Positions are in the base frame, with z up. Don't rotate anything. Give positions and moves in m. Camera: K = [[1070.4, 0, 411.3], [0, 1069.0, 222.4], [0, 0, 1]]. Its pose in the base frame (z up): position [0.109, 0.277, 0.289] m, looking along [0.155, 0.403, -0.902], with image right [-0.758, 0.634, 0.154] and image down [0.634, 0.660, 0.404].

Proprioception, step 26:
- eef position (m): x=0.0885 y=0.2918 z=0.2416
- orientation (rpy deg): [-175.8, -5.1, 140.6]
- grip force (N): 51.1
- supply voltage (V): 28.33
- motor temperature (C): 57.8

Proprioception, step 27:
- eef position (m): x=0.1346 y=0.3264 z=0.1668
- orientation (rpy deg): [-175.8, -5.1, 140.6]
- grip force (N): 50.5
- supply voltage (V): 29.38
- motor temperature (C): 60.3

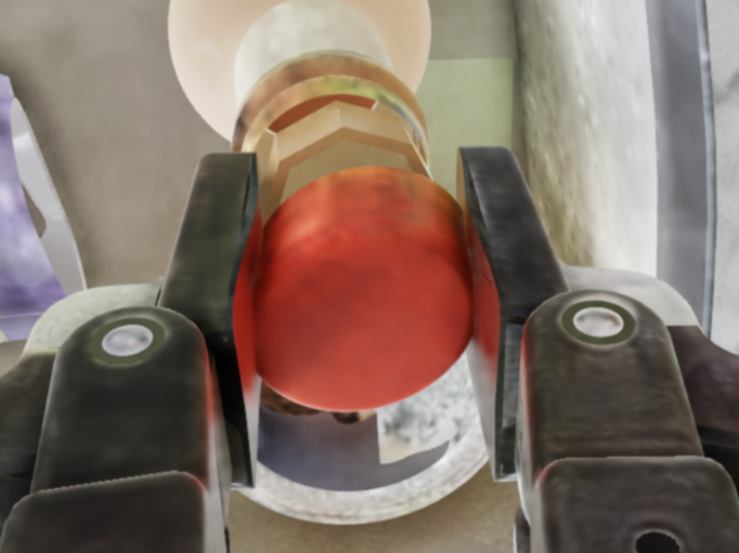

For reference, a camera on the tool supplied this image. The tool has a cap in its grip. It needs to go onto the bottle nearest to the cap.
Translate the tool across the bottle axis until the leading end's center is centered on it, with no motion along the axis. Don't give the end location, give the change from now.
x=-0.0028 y=-0.0044 z=0.0000
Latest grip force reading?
50.5 N
